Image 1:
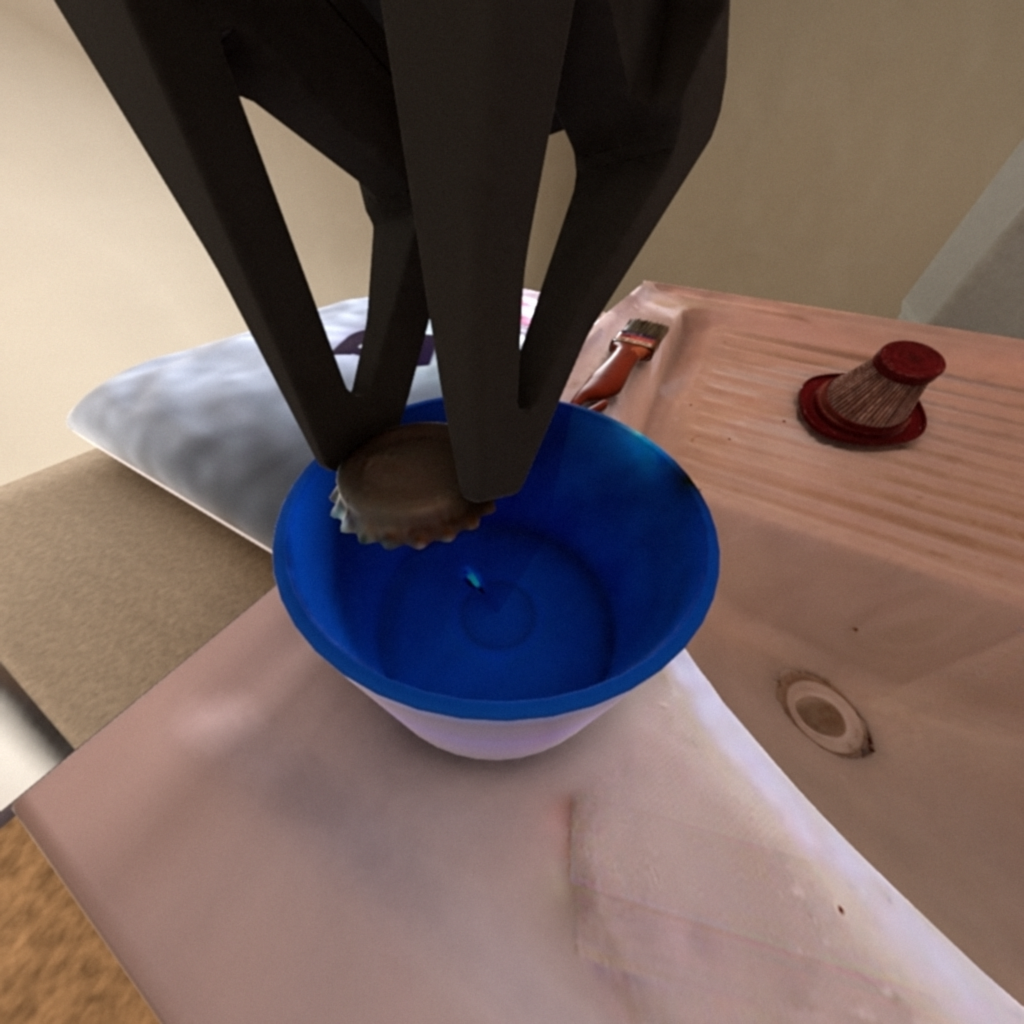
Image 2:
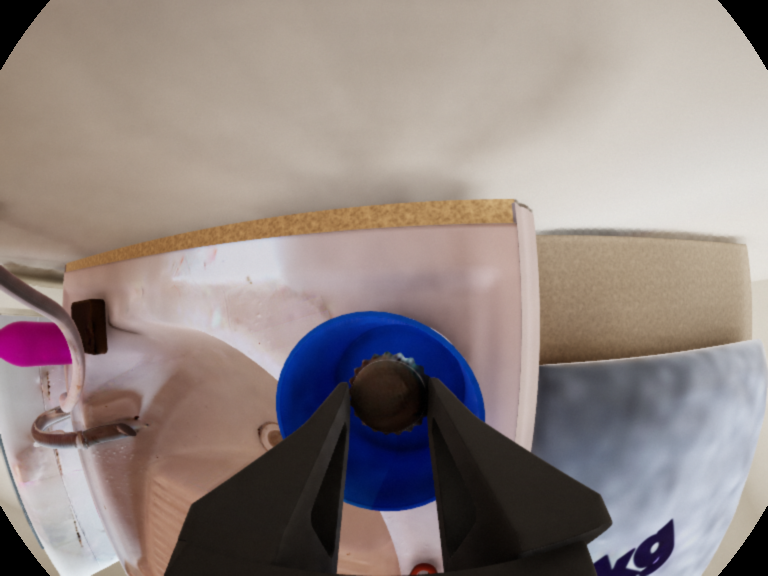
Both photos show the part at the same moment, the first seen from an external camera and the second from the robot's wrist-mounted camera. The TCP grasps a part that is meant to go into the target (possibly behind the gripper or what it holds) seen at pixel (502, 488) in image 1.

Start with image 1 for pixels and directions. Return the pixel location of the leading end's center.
[420, 482]
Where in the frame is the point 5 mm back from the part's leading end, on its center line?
[415, 462]
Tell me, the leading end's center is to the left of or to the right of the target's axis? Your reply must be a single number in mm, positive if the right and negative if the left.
-17.3
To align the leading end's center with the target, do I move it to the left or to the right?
Right
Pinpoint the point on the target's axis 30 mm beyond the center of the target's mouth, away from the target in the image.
[506, 357]
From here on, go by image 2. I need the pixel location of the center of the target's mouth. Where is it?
[370, 422]
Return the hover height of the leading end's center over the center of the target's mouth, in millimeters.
8.6 mm
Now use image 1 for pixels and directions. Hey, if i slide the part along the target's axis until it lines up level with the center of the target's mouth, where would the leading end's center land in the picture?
[426, 513]
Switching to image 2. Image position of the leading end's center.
[389, 394]
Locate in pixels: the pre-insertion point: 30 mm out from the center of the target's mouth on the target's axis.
[346, 450]
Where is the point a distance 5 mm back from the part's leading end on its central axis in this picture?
[387, 397]
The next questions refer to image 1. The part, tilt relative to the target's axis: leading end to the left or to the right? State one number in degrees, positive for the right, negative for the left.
+3
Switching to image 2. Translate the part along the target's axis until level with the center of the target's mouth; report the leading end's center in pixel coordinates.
[394, 389]
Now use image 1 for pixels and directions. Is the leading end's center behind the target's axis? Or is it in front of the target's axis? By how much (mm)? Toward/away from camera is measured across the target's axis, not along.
In front, 6.5 mm
